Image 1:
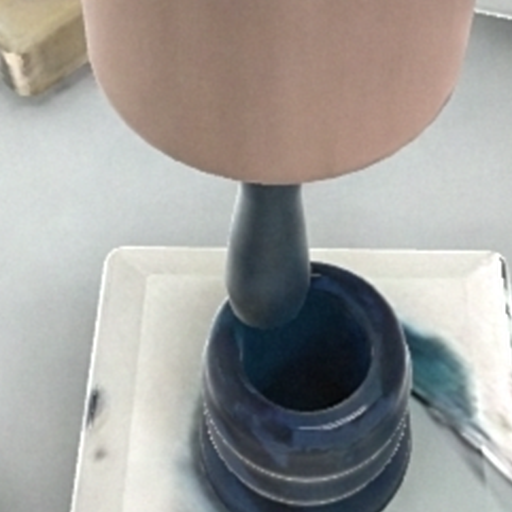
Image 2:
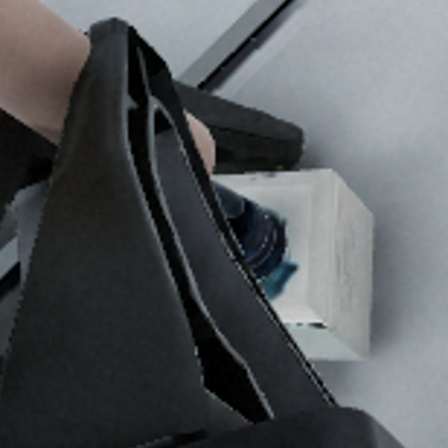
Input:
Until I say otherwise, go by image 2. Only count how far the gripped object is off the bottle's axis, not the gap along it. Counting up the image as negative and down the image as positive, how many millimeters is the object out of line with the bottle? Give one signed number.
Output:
-2.1 mm
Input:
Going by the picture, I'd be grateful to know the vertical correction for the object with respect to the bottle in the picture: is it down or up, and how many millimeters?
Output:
Down, 2.1 mm
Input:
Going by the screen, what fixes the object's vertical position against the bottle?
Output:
Bring it lower
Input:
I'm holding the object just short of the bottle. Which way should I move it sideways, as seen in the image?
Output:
Left.
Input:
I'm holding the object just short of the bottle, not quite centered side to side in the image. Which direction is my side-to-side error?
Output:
Rightward.
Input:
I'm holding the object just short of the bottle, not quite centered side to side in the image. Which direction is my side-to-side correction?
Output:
Leftward.
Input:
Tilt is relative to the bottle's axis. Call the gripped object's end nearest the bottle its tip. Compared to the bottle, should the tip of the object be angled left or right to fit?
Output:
Left.
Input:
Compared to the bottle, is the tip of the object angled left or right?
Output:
Right.
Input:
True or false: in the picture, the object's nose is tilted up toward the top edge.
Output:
True
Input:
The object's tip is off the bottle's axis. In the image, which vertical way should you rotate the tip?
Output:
Down
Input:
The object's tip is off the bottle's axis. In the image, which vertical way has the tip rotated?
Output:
Up
